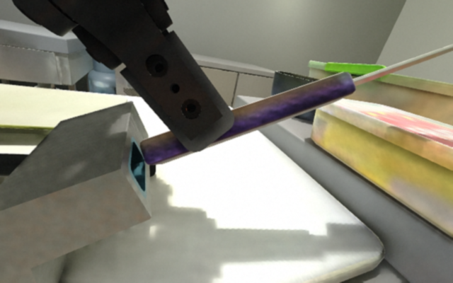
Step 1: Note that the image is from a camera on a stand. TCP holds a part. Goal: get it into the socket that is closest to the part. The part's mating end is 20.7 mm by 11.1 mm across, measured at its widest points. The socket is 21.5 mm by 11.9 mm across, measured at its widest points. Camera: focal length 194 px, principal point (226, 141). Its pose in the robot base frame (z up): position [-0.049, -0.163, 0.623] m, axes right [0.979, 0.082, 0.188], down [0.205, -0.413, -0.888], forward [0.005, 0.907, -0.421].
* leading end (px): (148, 154)
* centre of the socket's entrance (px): (138, 164)
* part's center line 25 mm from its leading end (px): (202, 135)
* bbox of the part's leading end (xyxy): [136, 141, 158, 166]
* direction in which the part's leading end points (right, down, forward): [-0.94, 0.34, -0.09]
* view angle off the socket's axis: 77°
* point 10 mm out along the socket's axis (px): (164, 155)
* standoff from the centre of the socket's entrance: 2.3 mm
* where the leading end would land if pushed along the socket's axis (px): (143, 156)
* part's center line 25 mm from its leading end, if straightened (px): (201, 136)
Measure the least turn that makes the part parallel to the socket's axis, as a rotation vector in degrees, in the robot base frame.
[-3, 2, 5]
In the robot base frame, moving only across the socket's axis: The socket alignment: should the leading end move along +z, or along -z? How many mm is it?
4.0 mm +z
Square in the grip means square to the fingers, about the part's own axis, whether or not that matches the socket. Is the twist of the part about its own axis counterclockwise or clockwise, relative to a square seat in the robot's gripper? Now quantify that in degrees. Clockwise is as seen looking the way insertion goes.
19° clockwise
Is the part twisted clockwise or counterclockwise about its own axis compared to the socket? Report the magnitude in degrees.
37° clockwise
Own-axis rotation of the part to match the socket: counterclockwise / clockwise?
counterclockwise
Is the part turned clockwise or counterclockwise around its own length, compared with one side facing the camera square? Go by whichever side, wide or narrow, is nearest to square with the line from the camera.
clockwise
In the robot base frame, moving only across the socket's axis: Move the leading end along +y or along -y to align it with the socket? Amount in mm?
12.1 mm -y
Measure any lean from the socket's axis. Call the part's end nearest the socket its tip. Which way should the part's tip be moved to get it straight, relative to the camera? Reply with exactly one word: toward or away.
toward
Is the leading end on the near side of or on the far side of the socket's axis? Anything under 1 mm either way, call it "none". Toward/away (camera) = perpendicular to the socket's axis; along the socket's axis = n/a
far side
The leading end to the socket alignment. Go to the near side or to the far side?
near side
